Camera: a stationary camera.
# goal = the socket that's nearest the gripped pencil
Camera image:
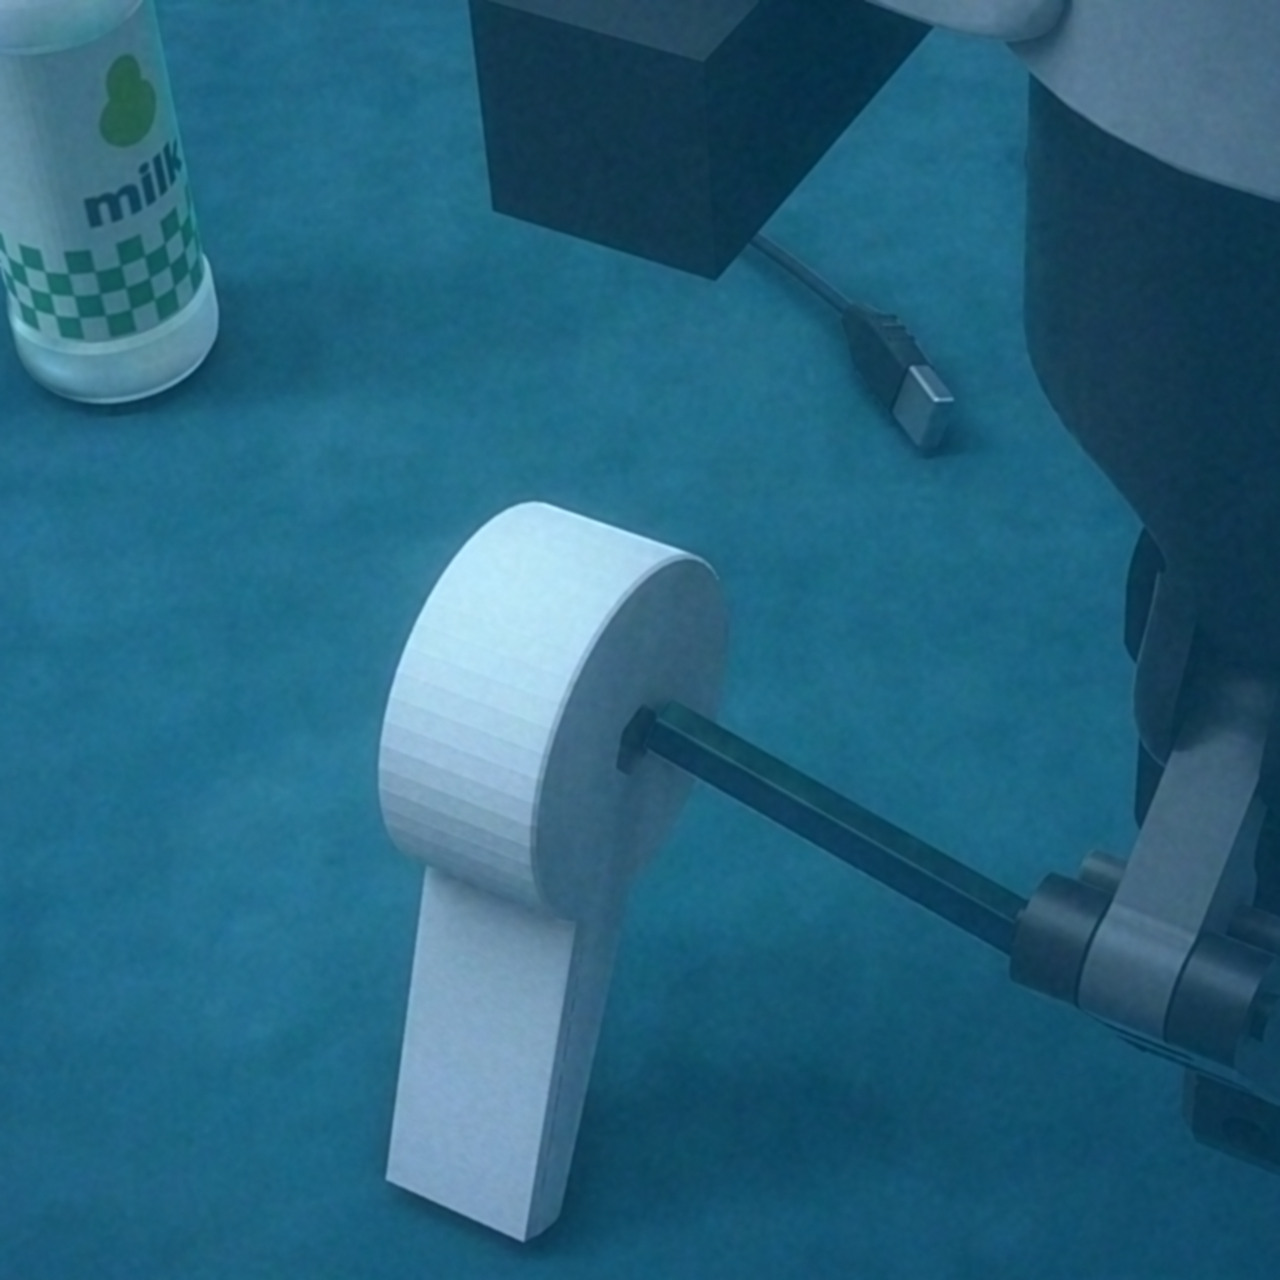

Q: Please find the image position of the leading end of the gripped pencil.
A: (659, 724)

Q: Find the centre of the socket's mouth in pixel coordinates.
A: (636, 740)

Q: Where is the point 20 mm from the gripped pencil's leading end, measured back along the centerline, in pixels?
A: (786, 797)

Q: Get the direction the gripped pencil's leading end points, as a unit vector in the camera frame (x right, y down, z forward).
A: [-0.85, -0.48, 0.21]

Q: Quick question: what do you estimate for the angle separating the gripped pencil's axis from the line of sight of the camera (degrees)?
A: 79

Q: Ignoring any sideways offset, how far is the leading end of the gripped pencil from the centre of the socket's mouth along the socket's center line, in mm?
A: 2.2 mm

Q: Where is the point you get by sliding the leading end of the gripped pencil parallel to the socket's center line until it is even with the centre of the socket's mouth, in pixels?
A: (645, 719)

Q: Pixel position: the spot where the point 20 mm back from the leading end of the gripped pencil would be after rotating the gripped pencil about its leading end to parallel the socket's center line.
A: (789, 772)

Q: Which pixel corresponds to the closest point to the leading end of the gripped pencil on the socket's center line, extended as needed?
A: (650, 745)

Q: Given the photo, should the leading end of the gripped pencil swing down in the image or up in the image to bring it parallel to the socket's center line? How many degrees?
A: 9° down

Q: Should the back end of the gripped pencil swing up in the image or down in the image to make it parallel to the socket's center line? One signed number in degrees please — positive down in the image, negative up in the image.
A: -9

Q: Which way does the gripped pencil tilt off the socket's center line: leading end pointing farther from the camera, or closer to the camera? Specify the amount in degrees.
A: 12° closer

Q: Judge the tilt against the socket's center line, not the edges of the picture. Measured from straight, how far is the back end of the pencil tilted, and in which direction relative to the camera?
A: 12°, away from the camera

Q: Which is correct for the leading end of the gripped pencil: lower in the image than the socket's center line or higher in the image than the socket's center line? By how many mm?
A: 3.1 mm higher

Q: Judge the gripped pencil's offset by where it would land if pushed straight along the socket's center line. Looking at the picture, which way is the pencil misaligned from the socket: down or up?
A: Up

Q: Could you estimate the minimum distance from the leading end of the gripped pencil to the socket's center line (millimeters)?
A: 3.1
